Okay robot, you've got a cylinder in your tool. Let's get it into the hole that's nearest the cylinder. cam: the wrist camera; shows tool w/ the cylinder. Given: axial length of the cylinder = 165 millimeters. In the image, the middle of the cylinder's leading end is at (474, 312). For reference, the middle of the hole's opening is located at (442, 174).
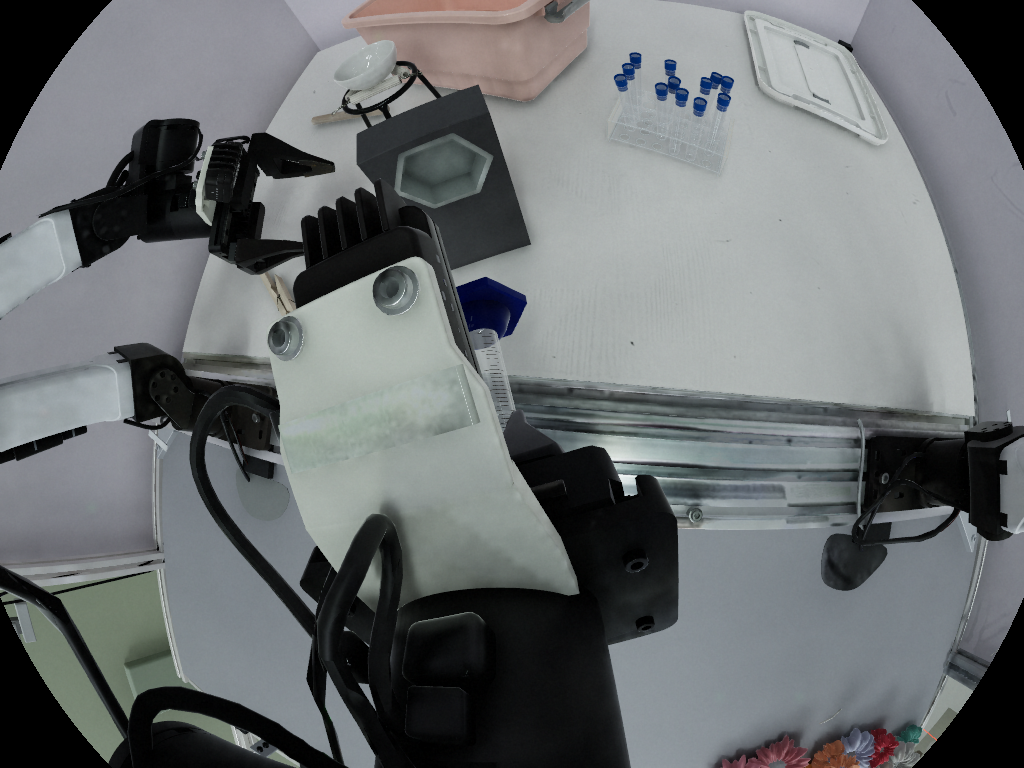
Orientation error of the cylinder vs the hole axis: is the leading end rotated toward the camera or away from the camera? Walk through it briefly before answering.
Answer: Leading end at (474, 312)
30 mm back along its center line: (484, 359)
If it were straight, that would be at (486, 363)
The difference has a component of 3.3 px toward the camera
At about 0.55 px/mm, that's 3.3 / 0.55 = 6.0 mm
Its tail end leans asin(6.0 / 30) = 12° that way, so its leading end points away from the camera
So: away
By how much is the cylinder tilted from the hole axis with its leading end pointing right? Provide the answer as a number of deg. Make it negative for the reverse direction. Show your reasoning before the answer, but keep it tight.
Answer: Leading end at (474, 312)
30 mm back along its center line: (484, 359)
If it were straight, that would be at (486, 363)
The difference has a component of 1.0 px left
At about 1.94 px/mm, that's 1.0 / 1.94 = 0.5 mm
Its tail end leans asin(0.5 / 30) = 1° that way, so its leading end points right
So: +1
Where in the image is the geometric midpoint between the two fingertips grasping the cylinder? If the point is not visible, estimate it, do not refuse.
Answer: (501, 429)
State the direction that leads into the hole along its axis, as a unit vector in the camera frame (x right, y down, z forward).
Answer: [-0.24, -0.95, 0.21]
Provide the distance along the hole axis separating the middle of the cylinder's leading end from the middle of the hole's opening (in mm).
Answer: 109.3 mm
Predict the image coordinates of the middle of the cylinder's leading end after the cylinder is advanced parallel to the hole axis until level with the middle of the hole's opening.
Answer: (443, 173)
